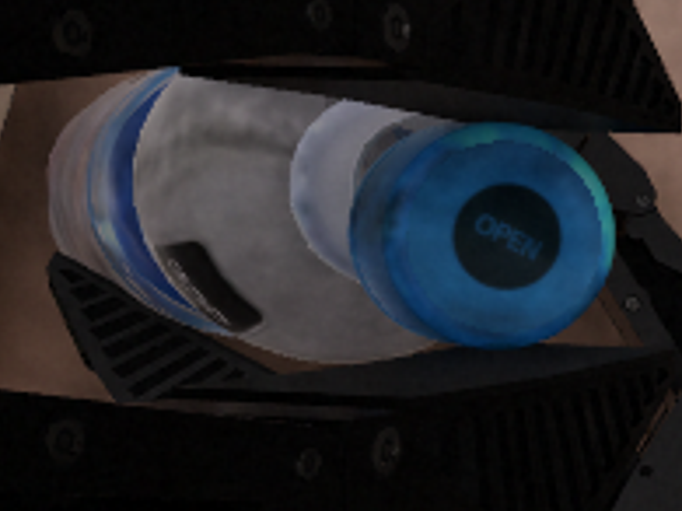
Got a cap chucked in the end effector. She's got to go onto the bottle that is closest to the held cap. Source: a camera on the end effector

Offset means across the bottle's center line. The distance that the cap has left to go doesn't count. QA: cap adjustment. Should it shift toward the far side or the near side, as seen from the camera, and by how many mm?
Far side, 5 mm
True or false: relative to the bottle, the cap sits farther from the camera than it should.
False
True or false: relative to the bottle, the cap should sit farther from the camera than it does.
True
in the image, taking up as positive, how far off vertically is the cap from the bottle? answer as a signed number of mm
-7 mm
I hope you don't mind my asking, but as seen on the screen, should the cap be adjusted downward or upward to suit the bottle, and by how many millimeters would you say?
Upward, 7 mm
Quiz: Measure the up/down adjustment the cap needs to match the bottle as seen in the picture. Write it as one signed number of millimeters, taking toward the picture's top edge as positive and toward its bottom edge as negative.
+7 mm
